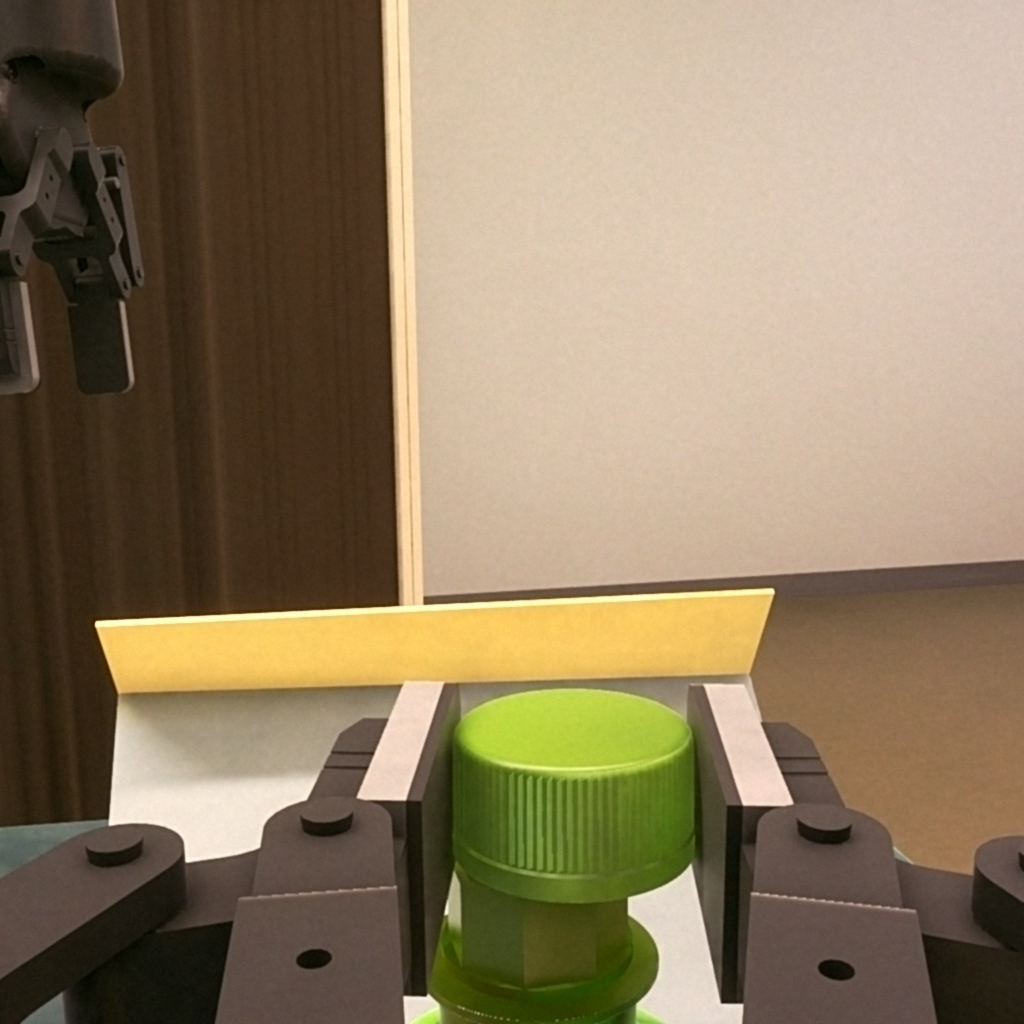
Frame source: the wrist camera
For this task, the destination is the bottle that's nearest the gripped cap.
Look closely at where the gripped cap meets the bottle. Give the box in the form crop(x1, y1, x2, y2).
crop(420, 580, 860, 1020)
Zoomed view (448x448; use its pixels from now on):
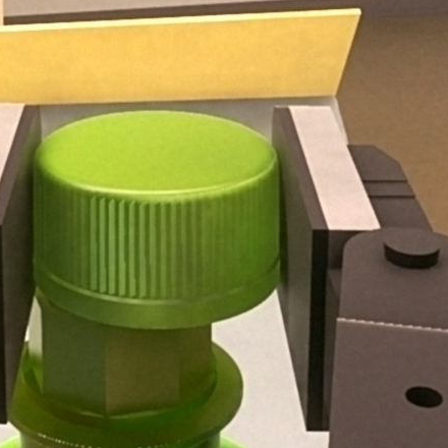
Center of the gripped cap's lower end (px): [156, 269]
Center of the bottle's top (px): [118, 282]
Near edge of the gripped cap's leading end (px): [158, 329]
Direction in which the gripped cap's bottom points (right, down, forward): [0.01, 0.98, 0.18]
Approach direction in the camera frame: [0.01, 0.98, 0.18]
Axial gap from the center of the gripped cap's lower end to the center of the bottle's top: 7.9 mm
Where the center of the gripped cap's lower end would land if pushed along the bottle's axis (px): [156, 328]
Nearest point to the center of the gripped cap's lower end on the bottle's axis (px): [118, 227]
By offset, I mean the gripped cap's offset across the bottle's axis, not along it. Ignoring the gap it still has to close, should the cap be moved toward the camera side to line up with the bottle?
No
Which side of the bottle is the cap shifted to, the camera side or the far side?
The camera side, 12.3 mm.
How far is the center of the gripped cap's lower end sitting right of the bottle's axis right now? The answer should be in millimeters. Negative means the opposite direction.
4.8
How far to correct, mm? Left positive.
4.8 mm
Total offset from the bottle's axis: 13.2 mm
